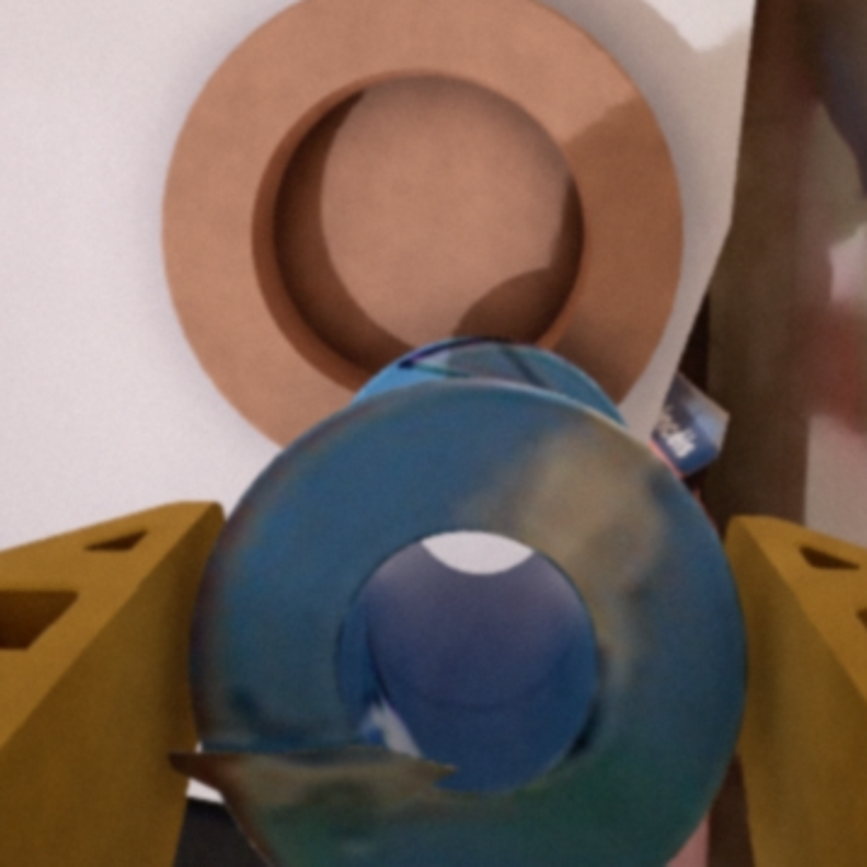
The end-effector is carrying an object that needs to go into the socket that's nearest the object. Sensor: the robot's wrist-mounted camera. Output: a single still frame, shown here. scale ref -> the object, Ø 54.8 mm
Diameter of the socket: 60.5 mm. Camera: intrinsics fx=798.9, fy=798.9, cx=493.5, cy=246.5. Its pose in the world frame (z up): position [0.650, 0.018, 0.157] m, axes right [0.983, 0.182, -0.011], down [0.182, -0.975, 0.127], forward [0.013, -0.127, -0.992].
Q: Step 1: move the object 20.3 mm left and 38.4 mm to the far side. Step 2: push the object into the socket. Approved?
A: Not yet. That move goes the wrong way. Swing the object's rear end 2° right and 9° to the far side, pivoting on its leading end. Move the object 20.3 mm left and 38.4 mm to the near side. Then push it straight in.
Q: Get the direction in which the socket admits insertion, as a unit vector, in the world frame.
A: [0.00, 0.00, -1.00]
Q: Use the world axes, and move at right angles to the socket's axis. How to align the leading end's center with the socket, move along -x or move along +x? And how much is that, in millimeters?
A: -x, 18.5 mm
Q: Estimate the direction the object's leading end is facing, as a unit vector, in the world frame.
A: [0.03, -0.16, -0.99]
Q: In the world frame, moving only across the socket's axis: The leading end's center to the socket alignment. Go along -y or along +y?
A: +y
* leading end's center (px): (481,499)
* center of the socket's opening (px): (421,242)
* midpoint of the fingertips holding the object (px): (476,536)
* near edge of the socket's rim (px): (459,73)
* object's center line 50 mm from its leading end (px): (470,628)
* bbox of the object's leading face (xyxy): [321, 337, 643, 663]
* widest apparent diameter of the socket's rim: 342 px
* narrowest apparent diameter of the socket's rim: 335 px
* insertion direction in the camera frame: [0.01, -0.13, 0.99]
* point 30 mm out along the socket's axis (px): (399,268)
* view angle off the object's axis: 15°
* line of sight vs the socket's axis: 9°
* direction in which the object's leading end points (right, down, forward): [0.01, 0.04, 1.00]
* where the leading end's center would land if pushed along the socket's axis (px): (483,469)
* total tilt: 10°
